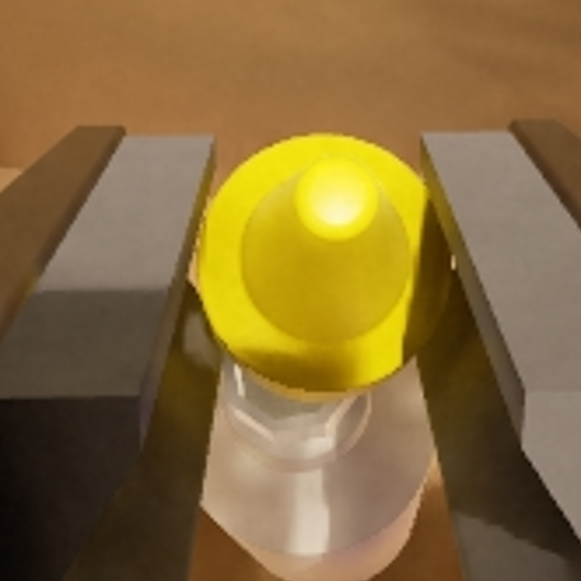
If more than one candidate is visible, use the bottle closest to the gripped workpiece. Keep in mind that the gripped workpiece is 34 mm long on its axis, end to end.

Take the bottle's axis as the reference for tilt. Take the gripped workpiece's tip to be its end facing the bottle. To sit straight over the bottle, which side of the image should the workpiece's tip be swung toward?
Right
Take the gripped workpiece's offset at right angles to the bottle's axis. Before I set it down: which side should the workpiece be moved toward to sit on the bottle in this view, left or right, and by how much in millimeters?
Left, 4.8 millimeters
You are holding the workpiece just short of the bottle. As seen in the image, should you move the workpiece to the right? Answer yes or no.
No
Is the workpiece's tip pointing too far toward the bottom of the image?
No
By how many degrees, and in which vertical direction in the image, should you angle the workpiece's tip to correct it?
7° down
